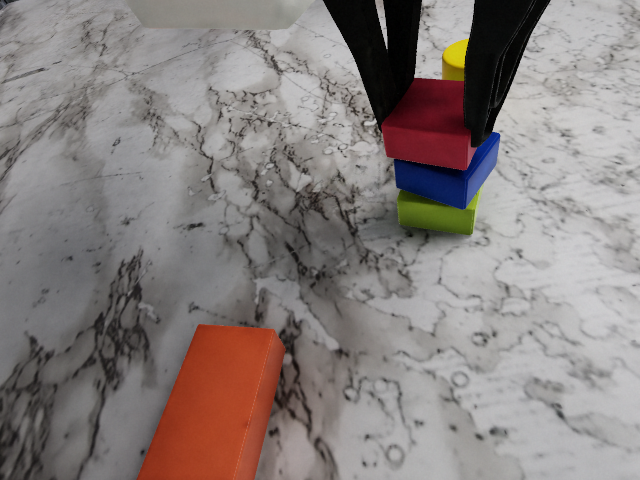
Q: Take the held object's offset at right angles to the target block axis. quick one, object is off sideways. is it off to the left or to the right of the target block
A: to the left
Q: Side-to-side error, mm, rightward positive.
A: -3.1 mm
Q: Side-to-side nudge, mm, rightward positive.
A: 3.1 mm
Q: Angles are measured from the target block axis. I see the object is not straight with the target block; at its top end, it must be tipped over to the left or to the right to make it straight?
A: It must be tipped to the right.
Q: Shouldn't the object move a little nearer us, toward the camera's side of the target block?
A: Yes
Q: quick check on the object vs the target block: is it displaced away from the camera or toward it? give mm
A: away from the camera, 1.1 mm
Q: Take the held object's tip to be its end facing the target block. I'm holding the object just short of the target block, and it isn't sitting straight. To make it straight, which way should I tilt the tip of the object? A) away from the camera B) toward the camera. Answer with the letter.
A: B
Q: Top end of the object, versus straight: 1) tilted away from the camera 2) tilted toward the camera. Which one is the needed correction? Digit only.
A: 1
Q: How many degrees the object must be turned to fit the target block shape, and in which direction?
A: 7.8° clockwise
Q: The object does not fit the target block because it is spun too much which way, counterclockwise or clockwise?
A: counterclockwise
